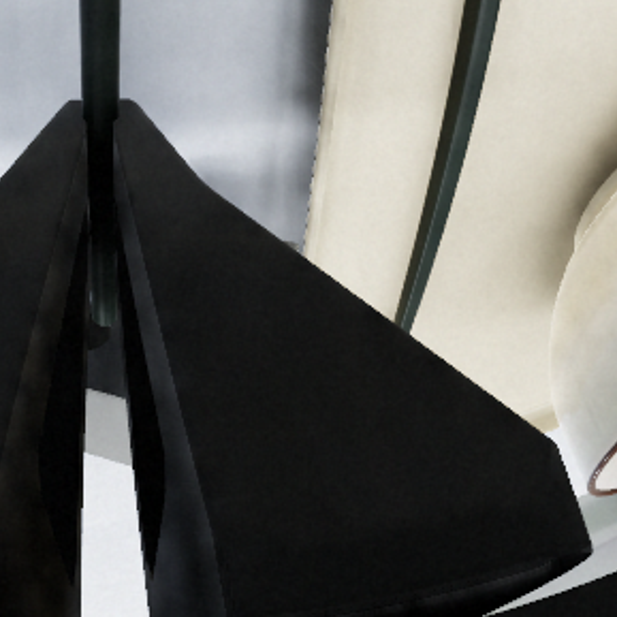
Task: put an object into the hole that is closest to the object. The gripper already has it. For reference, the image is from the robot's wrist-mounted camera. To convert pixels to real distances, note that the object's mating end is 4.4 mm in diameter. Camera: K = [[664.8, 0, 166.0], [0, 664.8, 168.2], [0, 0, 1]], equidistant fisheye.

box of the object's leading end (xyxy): [91, 308, 117, 328]
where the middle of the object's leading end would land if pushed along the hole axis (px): (107, 331)
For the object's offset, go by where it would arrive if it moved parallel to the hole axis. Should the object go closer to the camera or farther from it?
Farther
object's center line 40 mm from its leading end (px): (100, 123)
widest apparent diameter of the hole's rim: 49 px
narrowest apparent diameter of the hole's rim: 38 px
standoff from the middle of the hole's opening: 3.7 mm
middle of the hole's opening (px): (87, 330)
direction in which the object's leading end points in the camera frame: [-0.05, 0.77, 0.64]
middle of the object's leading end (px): (104, 318)
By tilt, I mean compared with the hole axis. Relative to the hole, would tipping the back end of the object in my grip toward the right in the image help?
No
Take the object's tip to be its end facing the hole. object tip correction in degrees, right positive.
4.9
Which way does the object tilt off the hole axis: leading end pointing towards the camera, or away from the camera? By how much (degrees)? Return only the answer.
away, 1.7 deg
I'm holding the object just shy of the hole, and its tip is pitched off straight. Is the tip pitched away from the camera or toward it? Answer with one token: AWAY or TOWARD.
AWAY
